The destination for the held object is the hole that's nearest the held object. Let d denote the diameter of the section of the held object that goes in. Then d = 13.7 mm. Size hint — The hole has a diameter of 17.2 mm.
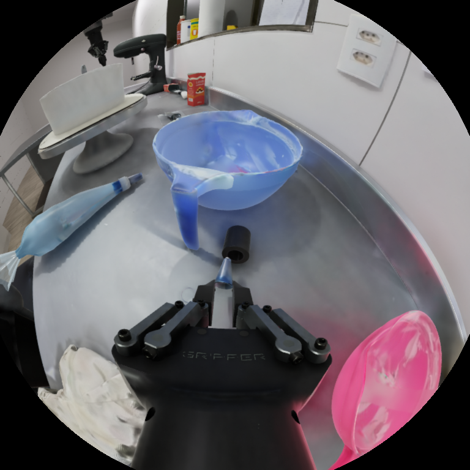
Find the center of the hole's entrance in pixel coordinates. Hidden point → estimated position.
x=235, y=255
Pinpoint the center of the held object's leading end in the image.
x=227, y=258
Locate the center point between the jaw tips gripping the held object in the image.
x=223, y=282
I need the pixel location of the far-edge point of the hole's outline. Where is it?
x=234, y=260
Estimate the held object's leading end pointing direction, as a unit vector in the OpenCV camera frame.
[0.12, -0.78, 0.61]
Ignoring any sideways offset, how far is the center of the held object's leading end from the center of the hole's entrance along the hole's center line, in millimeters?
10.5 mm
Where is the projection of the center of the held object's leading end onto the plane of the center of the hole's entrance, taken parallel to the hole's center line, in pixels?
x=229, y=250
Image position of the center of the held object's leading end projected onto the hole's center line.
x=234, y=263
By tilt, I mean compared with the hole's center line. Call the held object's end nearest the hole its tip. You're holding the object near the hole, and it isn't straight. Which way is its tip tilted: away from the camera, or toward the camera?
toward
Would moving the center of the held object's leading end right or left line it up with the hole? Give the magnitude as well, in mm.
Right, 7.5 mm
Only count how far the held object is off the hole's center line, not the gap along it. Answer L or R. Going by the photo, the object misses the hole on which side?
L
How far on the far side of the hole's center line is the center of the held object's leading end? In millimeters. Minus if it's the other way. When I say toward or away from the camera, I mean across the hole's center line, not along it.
-6.9
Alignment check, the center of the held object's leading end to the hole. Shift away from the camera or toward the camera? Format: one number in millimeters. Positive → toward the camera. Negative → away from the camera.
-6.9
